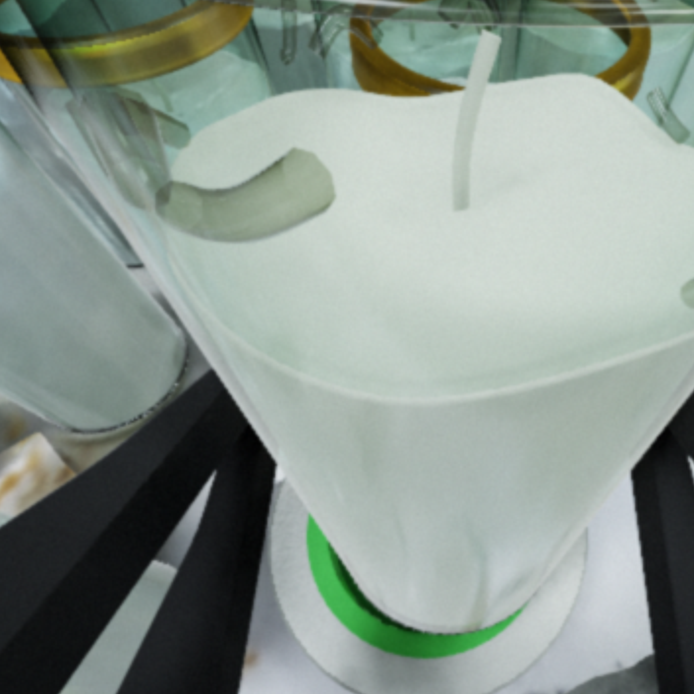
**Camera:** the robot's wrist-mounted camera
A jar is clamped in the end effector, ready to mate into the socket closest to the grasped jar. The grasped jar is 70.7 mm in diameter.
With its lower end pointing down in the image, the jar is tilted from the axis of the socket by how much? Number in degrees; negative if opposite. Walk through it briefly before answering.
Lower end at (449, 513)
50 mm back along its center line: (452, 440)
If it were straight, that would be at (450, 462)
The difference has a component of 22.1 px up in the image
At about 4.01 px/mm, that's 22.1 / 4.01 = 5.5 mm
Its tail end leans asin(5.5 / 50) = 6° that way, so its lower end points down in the image
=> +6
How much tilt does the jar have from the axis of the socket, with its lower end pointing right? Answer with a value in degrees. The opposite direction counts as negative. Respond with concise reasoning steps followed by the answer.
Lower end at (449, 513)
50 mm back along its center line: (452, 440)
If it were straight, that would be at (450, 462)
The difference has a component of 1.9 px right
At about 4.25 px/mm, that's 1.9 / 4.25 = 0.4 mm
Its tail end leans asin(0.4 / 50) = 0° that way
=> 0
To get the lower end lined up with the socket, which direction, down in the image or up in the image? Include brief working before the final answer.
Lower end at (449, 513), socket at (429, 518)
Gap along the axis ≈ 13.7 mm
Pushed straight in, it lands at (449, 523)
Its miss has a component of 4.4 px down in the image
Scale that way ≈ 2.86 px/mm
Offset = 4.4 / 2.86 = 1.5 mm
=> Up
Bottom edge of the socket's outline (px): (426, 633)
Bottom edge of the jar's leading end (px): (449, 635)
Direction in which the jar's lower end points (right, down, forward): [-0.03, 0.57, 0.82]
